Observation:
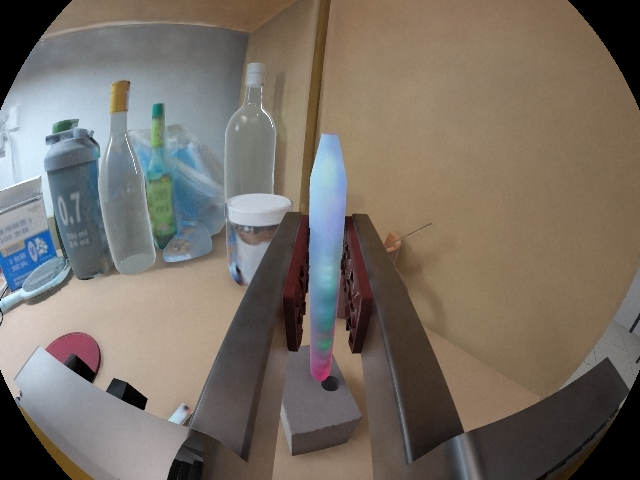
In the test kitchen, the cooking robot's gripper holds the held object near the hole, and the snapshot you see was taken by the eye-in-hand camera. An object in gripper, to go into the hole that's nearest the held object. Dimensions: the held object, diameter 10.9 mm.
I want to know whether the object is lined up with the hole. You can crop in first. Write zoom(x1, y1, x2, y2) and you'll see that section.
zoom(260, 310, 360, 410)
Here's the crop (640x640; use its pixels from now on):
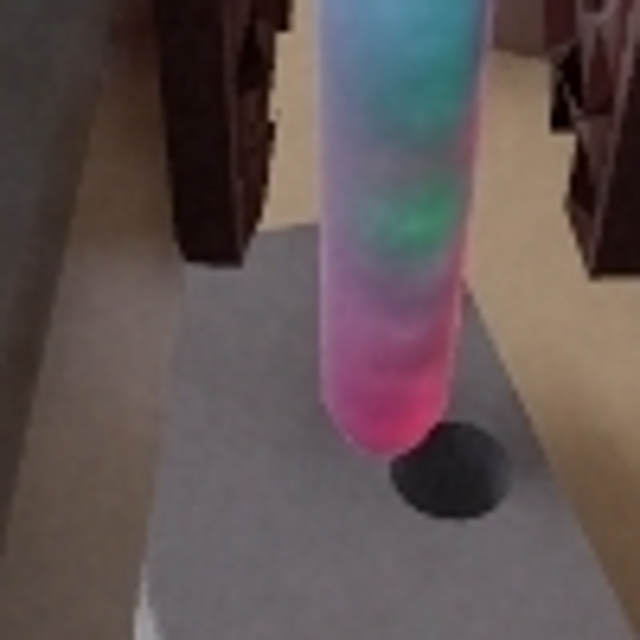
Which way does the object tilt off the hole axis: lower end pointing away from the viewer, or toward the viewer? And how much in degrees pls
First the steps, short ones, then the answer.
Lower end at [384, 419]
50 mm back along its center line: [399, 103]
If it were straight, that would be at [450, 28]
The difference has a component of 76.2 px toward the viewer
At about 9.83 px/mm, that's 76.2 / 9.83 = 7.8 mm
Its rear end leans asin(7.8 / 50) = 9° that way, so its lower end points away from the viewer
Answer: Away, 9°
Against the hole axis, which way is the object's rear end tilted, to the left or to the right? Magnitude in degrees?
Left, 3°
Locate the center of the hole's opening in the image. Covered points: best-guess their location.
[451, 470]
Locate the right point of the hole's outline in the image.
[512, 480]
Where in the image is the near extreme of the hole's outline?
[441, 520]
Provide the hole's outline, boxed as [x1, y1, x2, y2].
[390, 422, 512, 520]
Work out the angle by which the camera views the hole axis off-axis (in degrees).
32°
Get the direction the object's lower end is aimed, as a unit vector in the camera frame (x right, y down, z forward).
[-0.02, 0.85, 0.53]
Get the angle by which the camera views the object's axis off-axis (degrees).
25°
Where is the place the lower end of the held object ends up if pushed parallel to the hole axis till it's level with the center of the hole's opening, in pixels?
[376, 465]
